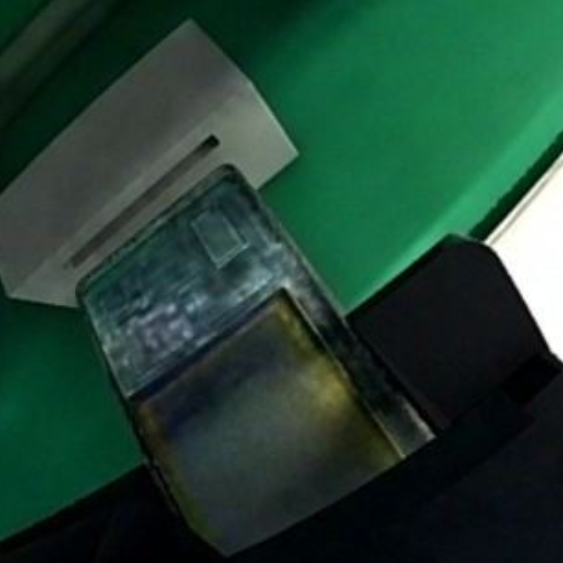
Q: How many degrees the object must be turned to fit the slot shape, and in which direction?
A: 2° counterclockwise

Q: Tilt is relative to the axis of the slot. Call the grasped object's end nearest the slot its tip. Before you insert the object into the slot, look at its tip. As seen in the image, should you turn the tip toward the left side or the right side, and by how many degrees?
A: The left side, 3 degrees

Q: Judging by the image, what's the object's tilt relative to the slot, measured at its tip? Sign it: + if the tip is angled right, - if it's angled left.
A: 3°

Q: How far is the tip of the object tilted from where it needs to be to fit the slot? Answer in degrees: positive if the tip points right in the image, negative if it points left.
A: +3°

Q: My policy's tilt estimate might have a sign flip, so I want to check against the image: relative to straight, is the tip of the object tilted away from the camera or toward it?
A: The tip is tilted away from the camera.

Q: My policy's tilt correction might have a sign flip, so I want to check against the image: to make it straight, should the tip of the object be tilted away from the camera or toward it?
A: The tip should be tilted toward the camera.

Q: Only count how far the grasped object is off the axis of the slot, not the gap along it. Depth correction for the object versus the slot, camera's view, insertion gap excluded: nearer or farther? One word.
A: nearer

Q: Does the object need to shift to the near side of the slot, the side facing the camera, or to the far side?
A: near

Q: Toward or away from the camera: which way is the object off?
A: Away from the camera
